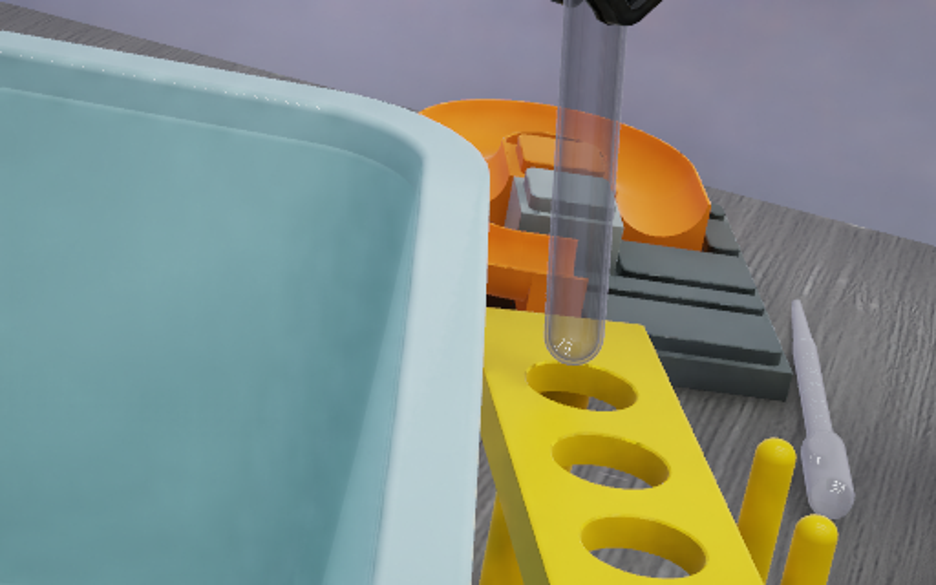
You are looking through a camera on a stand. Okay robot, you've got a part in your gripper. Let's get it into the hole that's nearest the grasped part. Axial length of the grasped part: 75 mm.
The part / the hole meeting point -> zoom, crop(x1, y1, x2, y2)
crop(440, 160, 750, 470)
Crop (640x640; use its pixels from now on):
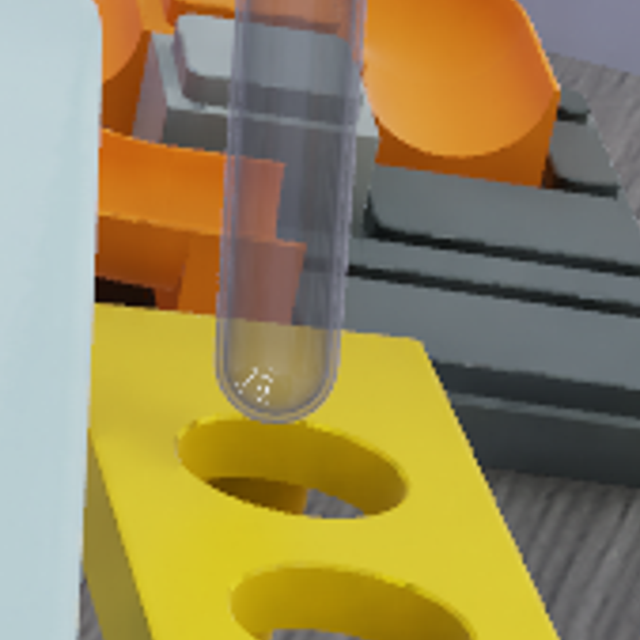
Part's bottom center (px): (272, 420)
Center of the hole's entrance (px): (292, 465)
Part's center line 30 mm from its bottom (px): (293, 106)
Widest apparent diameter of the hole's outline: 233 px
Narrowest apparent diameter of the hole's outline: 92 px
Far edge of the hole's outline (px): (301, 420)
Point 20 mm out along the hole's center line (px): (333, 268)
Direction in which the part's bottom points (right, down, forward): [-0.05, 0.95, 0.29]
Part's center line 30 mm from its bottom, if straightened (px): (335, 119)
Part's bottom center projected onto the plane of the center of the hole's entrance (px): (261, 473)
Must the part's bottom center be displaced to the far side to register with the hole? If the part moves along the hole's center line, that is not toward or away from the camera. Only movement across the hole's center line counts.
Yes
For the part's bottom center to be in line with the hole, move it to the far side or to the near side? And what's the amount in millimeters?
Far side, 3.4 mm
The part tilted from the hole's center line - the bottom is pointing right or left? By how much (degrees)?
Right, 8 deg
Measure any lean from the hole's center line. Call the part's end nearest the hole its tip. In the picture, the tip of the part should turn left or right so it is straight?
left
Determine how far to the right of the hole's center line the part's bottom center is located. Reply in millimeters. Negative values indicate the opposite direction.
-2.6
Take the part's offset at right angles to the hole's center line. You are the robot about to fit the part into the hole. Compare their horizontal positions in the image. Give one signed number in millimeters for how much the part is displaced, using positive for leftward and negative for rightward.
+2.6 mm
